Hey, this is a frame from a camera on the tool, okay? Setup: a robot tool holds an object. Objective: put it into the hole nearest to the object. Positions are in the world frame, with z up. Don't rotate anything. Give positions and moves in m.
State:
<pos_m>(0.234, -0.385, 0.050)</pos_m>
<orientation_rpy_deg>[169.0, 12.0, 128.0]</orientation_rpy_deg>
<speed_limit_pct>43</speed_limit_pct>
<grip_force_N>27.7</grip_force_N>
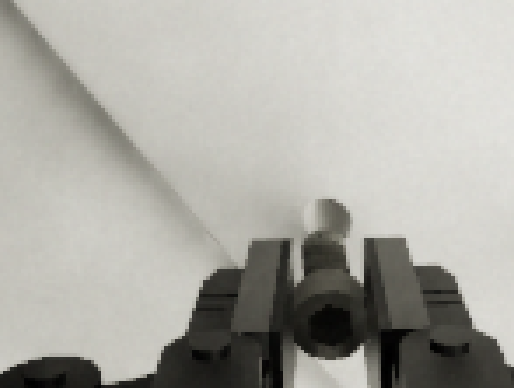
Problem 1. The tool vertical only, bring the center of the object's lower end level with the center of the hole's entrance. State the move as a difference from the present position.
(0.000, 0.000, -0.006)

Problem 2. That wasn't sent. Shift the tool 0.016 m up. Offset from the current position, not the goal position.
(0.000, 0.000, 0.016)
